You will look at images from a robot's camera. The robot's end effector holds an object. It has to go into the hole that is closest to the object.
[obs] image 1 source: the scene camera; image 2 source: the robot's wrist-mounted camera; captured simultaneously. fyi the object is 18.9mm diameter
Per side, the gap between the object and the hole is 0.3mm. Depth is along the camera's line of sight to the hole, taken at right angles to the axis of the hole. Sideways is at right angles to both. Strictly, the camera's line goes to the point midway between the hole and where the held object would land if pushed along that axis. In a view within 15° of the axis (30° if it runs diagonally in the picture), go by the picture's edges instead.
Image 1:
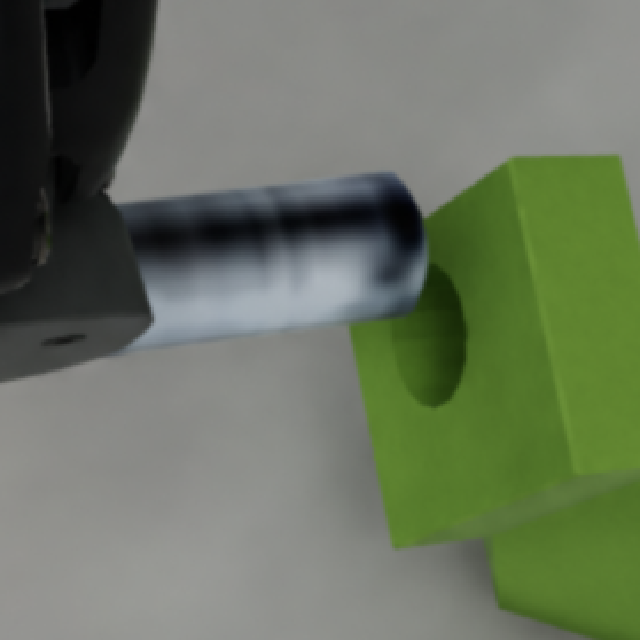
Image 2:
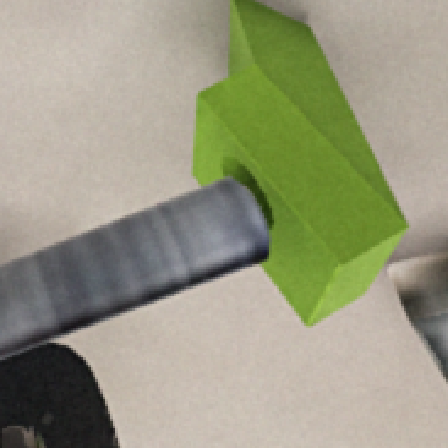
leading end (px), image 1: (407, 242)
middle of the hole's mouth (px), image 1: (427, 334)
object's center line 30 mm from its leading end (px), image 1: (185, 270)
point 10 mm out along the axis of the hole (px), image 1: (362, 339)
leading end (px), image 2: (254, 214)
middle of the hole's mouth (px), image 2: (246, 192)
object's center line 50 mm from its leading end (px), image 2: (39, 296)
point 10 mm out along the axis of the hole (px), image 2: (210, 211)
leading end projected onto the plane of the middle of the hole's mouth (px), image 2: (275, 202)
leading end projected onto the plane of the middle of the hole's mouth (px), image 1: (444, 240)
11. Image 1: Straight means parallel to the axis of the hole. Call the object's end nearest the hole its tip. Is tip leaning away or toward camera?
toward
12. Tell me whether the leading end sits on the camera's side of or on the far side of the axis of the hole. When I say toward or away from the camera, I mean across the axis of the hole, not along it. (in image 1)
camera's side
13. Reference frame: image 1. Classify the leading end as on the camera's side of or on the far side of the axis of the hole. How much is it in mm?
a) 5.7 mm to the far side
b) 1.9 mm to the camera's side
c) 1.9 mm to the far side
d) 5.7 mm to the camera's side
d
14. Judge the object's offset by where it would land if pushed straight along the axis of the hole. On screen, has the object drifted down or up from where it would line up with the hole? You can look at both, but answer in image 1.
Up
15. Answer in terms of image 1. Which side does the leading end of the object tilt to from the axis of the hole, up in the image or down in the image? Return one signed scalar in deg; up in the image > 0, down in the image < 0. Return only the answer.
4
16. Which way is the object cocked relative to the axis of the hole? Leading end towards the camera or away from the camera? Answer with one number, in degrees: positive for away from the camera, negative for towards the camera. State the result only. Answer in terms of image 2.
-4
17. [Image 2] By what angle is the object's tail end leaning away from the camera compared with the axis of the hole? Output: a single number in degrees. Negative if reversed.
4
